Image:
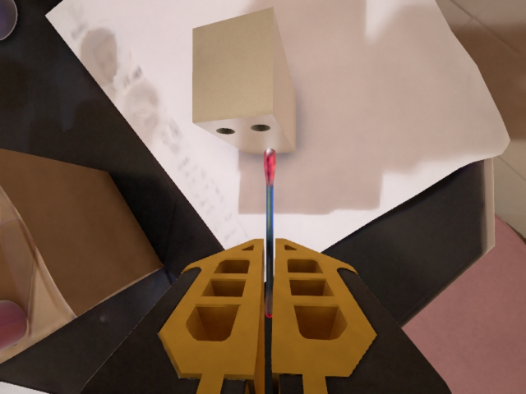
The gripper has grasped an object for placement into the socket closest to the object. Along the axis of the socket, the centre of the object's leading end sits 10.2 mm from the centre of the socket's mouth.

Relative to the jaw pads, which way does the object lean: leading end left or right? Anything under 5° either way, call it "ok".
ok
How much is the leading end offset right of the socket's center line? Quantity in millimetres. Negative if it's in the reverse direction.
4.5
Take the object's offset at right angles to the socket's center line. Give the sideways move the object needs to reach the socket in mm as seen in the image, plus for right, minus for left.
-4.5 mm
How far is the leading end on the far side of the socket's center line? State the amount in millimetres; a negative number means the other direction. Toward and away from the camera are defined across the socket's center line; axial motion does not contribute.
-1.6
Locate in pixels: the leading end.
[269, 148]
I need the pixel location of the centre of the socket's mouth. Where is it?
[260, 128]
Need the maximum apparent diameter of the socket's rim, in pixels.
20 px
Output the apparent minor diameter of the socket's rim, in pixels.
7 px
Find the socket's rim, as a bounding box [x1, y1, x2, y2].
[250, 124, 270, 131]
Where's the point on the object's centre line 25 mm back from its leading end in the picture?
[269, 200]
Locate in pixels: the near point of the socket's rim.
[260, 124]
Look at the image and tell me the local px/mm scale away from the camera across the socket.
0.7
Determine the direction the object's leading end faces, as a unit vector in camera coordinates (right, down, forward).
[0.00, -1.00, 0.00]
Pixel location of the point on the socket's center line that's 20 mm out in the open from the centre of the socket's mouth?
[260, 169]
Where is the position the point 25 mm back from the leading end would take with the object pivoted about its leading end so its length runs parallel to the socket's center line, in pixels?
[269, 200]
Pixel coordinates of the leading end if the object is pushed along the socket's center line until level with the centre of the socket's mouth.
[269, 126]
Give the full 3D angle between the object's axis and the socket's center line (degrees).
0.4°
